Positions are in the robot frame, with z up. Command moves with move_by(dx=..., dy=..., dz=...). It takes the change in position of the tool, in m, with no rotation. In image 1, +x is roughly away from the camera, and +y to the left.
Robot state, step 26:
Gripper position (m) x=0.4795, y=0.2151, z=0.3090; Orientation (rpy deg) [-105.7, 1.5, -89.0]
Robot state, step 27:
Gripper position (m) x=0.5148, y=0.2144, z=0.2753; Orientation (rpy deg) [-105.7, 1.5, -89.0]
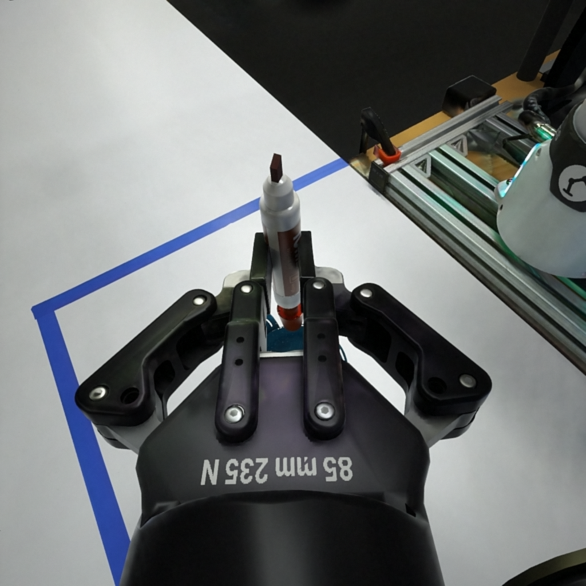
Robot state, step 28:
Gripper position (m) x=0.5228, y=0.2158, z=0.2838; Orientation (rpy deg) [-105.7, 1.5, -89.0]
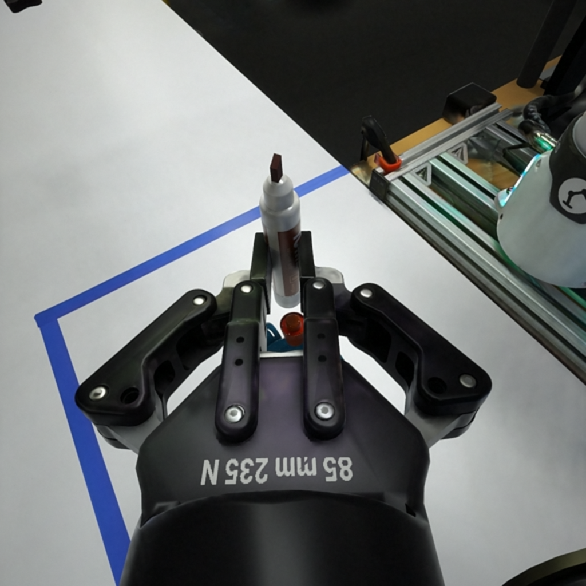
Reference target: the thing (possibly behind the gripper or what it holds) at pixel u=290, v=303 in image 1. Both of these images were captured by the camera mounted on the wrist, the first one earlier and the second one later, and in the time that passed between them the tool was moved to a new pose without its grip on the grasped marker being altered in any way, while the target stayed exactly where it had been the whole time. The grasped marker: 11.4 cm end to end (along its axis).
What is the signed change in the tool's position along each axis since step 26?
x=0.0433, y=0.0007, z=-0.0252
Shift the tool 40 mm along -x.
move_by(dx=-0.0400, dy=0.0000, dz=0.0000)
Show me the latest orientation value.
[-105.7, 1.5, -89.0]
